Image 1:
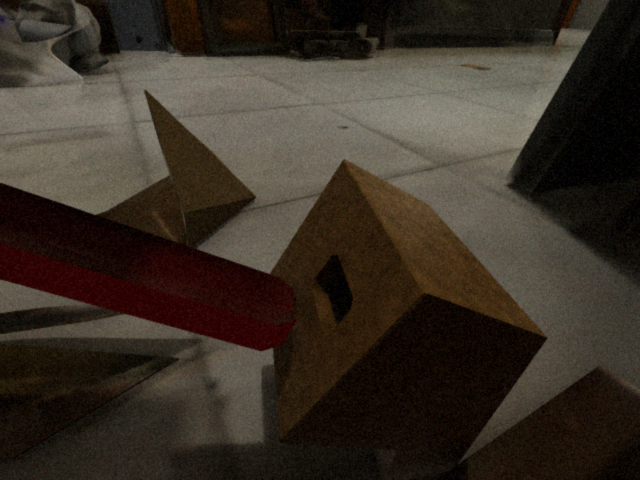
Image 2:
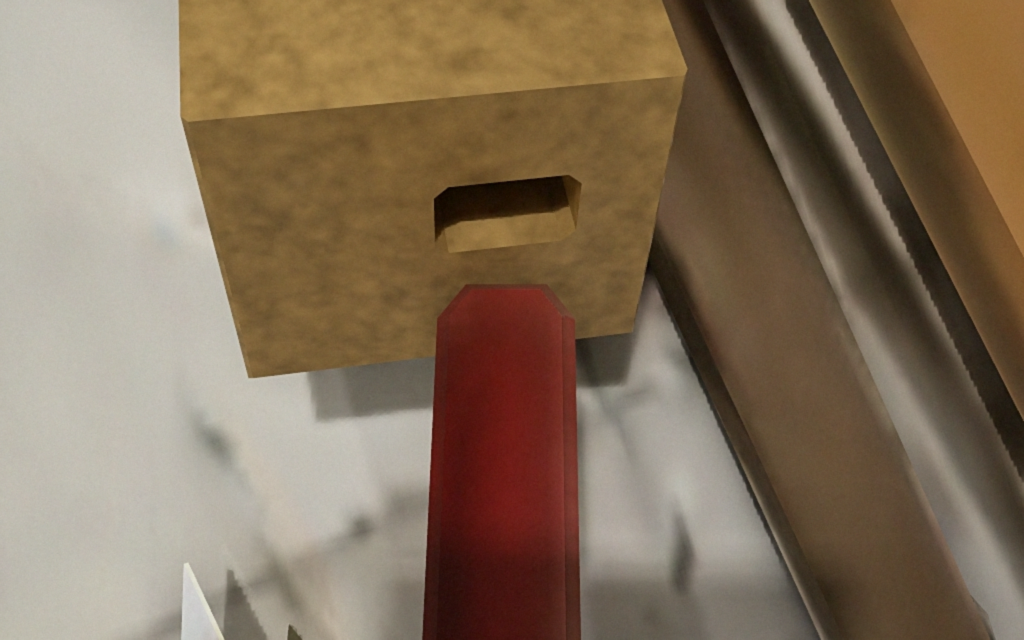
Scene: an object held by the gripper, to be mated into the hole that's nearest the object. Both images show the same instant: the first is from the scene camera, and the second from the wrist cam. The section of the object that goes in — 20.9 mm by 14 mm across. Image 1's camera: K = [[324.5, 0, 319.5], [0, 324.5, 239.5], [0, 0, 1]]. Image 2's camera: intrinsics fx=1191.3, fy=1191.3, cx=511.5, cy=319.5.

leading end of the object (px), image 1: (289, 318)
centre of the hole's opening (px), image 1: (330, 292)
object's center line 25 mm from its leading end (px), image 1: (206, 292)
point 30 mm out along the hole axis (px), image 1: (229, 261)
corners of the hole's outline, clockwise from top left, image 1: (335, 250), (355, 304), (324, 340), (310, 284)
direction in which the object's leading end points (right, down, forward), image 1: [0.91, 0.35, 0.24]
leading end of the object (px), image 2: (507, 300)
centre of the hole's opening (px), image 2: (507, 214)
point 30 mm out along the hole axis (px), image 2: (544, 382)
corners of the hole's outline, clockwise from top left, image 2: (433, 188), (583, 173), (574, 239), (435, 254)
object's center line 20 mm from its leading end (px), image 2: (504, 416)
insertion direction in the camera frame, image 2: [-0.17, -0.80, 0.57]
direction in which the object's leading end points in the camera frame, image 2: [0.02, -0.87, 0.50]
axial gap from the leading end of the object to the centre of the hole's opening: 0.6 cm
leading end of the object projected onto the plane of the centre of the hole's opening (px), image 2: (501, 272)
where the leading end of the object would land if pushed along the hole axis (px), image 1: (305, 322)
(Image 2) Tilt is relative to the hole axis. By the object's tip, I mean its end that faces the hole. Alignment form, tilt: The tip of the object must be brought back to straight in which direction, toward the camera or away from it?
The tip must be brought back 4.3° away from the camera.
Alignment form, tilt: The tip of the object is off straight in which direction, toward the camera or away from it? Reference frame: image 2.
The tip is off straight by 4.3° toward the camera.
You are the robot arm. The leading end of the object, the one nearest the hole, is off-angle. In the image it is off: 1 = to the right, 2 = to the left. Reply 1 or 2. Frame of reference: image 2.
1
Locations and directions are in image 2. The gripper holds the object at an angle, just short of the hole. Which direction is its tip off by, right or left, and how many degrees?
Right, 11.5 degrees
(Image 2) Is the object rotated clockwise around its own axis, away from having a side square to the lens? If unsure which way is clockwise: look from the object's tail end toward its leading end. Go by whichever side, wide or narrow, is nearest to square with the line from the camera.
no
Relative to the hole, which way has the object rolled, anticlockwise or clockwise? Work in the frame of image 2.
anticlockwise
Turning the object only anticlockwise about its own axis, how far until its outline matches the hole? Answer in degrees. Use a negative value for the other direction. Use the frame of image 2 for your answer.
-3.6
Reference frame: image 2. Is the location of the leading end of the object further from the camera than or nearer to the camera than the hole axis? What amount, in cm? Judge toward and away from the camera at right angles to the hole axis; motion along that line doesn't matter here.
1.4 cm further
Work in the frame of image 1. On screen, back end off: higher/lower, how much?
Higher, 2.5°
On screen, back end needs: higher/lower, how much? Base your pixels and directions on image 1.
Lower, 2.5°
